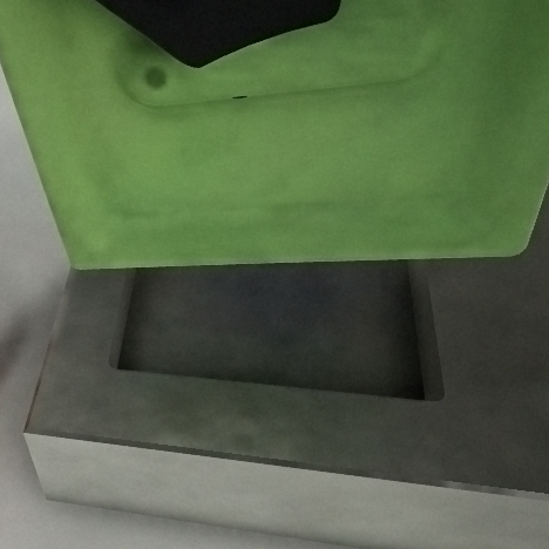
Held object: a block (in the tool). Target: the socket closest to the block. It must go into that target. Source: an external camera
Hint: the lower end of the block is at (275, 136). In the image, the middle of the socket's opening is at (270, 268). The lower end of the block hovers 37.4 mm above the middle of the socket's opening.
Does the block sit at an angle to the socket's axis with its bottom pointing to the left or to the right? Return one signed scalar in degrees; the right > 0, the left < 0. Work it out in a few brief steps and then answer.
Bottom at (275, 136)
10 mm back along its center line: (273, 77)
If it were straight, that would be at (282, 75)
The difference has a component of 8.8 px to the left
At about 7.57 px/mm, that's 8.8 / 7.57 = 1.2 mm
Its top leans asin(1.2 / 10) = 7° that way, so its bottom points to the right
Answer: 7
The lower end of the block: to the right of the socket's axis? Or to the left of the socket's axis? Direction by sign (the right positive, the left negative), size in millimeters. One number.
-1.8
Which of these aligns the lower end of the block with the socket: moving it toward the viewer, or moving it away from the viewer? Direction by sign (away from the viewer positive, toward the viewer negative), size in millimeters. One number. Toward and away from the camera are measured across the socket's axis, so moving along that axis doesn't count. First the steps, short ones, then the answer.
Bottom at (275, 136), socket at (270, 268)
Gap along the axis ≈ 37.4 mm
Pushed straight in, it lands at (256, 300)
Its miss has a component of 34.0 px toward the viewer
Scale that way ≈ 3.84 px/mm
Offset = 34.0 / 3.84 = 8.9 mm
Answer: 8.9
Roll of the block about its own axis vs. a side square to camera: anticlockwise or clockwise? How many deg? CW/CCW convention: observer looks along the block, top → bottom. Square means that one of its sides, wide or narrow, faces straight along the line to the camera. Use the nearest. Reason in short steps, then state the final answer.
Across its bottom, its midline runs from (98, 152) to (487, 117)
Square to the camera, that would run from (97, 156) to (486, 112)
So it's rolled about 2° clockwise
Answer: 2 degrees clockwise
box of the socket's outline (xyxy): [103, 173, 445, 402]
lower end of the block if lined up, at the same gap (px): (291, 101)
